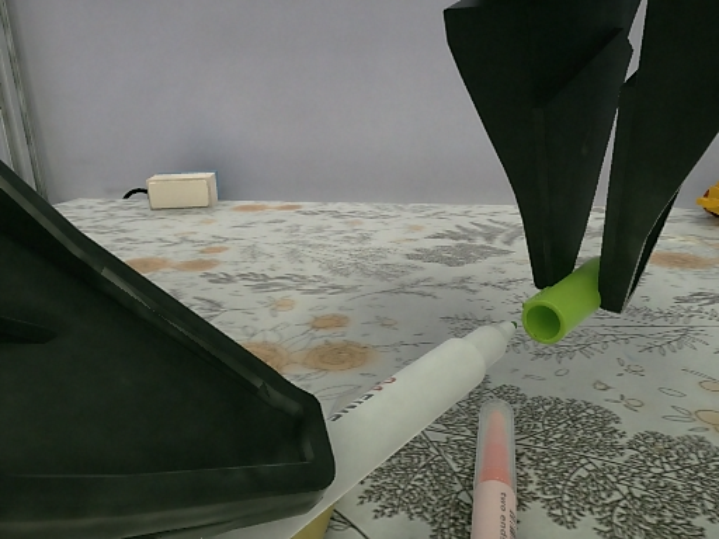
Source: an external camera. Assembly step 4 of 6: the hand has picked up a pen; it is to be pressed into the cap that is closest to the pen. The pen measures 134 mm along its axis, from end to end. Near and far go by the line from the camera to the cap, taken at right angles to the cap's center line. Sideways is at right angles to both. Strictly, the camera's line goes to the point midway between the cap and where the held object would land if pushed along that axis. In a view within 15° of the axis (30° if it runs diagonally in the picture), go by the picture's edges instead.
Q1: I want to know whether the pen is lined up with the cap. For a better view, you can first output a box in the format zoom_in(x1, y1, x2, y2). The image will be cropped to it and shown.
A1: zoom_in(410, 230, 590, 410)
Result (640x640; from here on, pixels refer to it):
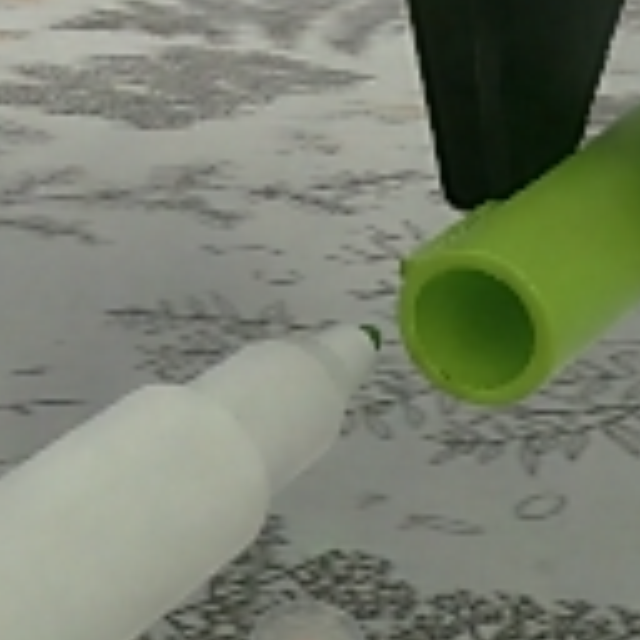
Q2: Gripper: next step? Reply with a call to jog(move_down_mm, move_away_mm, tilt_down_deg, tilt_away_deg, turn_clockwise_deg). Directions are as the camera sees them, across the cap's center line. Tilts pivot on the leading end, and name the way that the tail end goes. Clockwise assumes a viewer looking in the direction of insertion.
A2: jog(3.4, 0.0, 0, 0, 0)
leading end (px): (376,332)
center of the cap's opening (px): (473,328)
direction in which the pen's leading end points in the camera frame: [0.65, -0.25, 0.72]
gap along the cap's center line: 9.4 mm
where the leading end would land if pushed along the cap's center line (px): (439,287)
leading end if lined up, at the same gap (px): (411,375)
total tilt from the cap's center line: 0°
